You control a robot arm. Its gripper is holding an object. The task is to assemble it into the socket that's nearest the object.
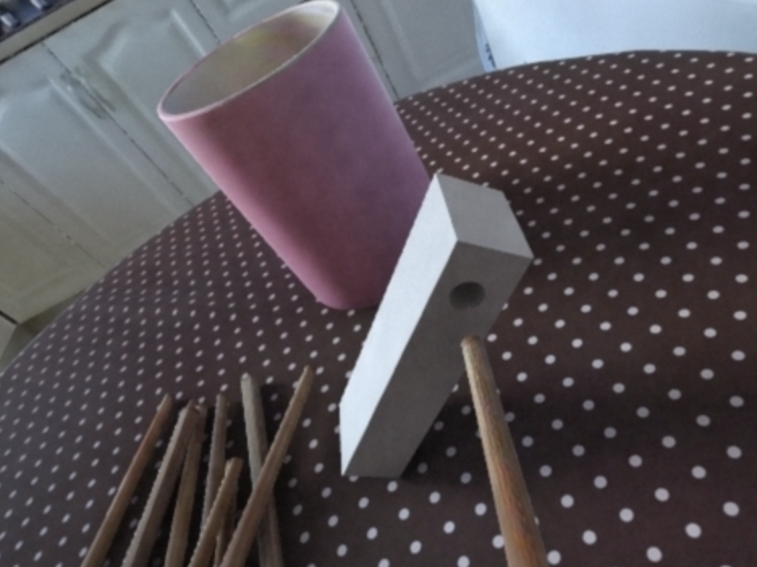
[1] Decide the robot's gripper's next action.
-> Move the object 2.0 mm right and 1.8 mm away from the camera. Then push it straight in.
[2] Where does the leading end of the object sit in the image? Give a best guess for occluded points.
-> [471, 341]
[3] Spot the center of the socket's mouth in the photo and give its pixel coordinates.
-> [467, 296]
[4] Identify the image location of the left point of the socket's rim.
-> [449, 301]
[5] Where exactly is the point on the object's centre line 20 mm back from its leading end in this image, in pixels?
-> [490, 414]
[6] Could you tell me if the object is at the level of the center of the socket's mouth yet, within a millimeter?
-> No
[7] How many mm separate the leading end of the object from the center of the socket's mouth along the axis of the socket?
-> 16.3 mm
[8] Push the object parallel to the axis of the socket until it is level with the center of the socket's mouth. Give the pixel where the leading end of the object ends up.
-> [457, 293]
